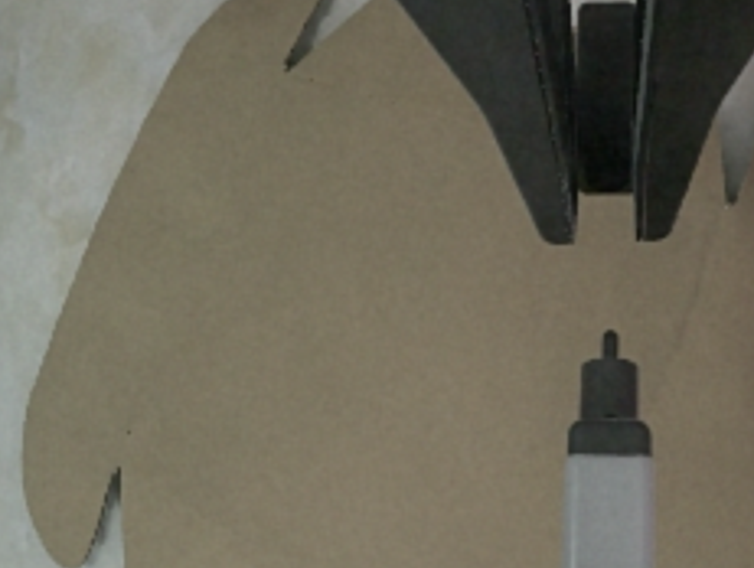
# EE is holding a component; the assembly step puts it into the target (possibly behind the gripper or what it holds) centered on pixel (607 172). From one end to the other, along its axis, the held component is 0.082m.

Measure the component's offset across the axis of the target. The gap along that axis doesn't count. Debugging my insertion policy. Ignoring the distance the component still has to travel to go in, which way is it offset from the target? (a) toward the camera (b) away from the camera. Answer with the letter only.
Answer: b
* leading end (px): (610, 330)
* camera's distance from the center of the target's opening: 13.0 cm
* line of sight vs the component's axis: 65 degrees
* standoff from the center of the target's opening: 27.6 mm
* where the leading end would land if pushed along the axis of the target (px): (611, 195)
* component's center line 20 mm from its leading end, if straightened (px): (609, 447)
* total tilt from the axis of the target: 1 degree
